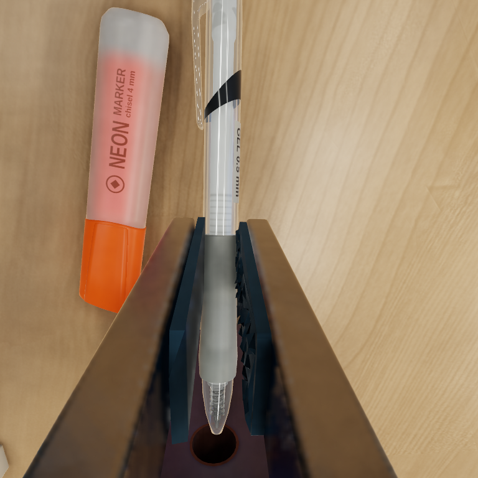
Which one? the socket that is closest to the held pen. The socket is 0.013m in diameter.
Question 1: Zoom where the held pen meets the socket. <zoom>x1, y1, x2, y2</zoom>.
<zoom>120, 290, 300, 470</zoom>
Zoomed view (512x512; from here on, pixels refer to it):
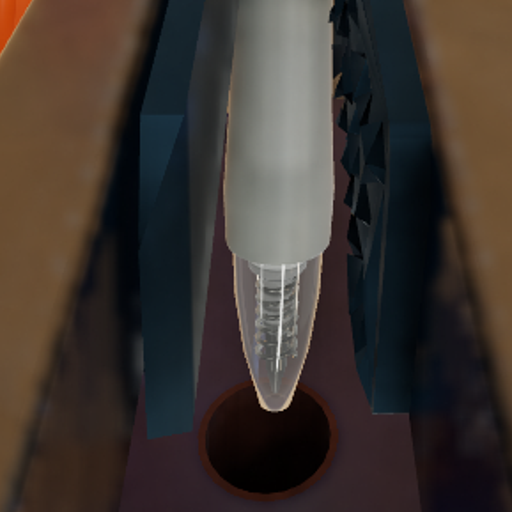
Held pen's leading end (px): (275, 401)
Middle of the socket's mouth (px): (268, 434)
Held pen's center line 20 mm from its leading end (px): (277, 217)
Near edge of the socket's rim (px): (267, 494)
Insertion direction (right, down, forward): [-0.03, 0.95, 0.30]
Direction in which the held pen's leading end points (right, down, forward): [-0.02, 1.00, 0.07]
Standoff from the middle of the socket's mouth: 2.1 mm
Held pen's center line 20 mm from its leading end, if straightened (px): (277, 243)
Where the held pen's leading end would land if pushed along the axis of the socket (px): (275, 417)
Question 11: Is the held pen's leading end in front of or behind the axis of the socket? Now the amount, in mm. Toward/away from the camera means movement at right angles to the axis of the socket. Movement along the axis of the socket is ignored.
2.1 mm behind
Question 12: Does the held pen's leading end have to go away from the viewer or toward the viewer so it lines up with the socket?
Toward
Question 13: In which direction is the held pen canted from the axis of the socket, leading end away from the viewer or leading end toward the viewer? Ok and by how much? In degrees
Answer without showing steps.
13.1° toward
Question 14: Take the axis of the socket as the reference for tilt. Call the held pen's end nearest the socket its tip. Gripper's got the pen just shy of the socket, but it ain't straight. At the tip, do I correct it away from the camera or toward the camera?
Away
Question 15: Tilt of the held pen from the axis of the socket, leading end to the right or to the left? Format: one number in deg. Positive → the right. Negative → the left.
-0.2
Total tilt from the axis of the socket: 13.1°
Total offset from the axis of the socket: 2.2 mm
